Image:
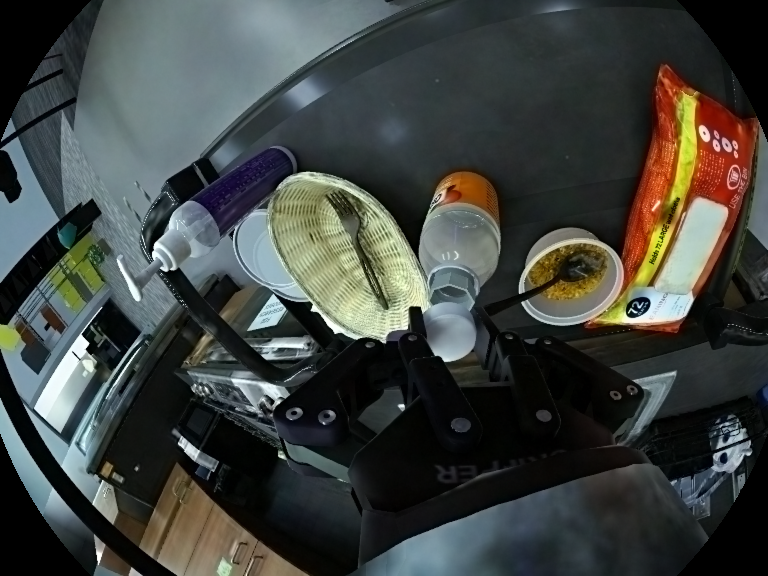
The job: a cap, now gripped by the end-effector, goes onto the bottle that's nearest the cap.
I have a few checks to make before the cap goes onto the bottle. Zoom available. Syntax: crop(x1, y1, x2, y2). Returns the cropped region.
crop(410, 260, 510, 360)
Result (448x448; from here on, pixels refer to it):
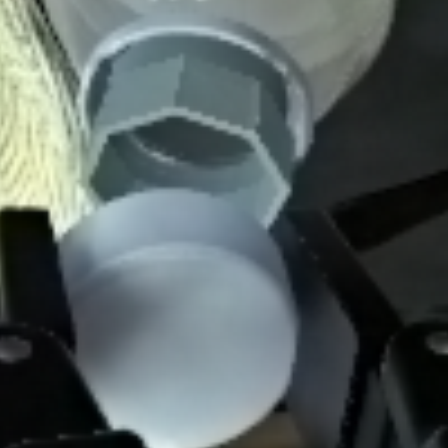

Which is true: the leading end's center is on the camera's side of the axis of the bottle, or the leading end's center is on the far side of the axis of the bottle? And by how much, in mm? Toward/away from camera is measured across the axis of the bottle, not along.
10.8 mm to the far side

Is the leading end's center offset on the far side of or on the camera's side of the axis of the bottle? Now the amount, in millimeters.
10.8 mm to the far side

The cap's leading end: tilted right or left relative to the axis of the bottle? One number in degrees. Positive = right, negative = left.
-10.9

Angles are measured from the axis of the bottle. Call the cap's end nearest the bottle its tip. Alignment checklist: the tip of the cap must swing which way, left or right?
right

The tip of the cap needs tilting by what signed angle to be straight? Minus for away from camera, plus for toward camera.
+16.3°

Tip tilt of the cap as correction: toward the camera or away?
As correction, the tip should be tilted 16.3° toward the camera.

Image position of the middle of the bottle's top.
x=183, y=188

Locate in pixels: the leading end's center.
x=161, y=297

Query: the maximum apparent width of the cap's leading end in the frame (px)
253

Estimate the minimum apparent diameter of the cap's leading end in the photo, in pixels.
204

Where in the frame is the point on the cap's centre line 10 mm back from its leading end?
x=168, y=342

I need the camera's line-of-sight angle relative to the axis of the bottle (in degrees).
46.1

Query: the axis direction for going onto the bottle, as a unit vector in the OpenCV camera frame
[0.28, -0.68, 0.68]

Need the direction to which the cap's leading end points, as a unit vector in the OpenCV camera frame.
[0.09, -0.47, 0.88]

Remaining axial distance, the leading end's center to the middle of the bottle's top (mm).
10.2 mm

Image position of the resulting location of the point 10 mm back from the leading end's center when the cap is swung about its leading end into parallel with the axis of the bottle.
x=151, y=356

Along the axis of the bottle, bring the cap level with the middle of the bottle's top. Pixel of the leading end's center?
x=171, y=241

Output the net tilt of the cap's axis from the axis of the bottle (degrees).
19.6
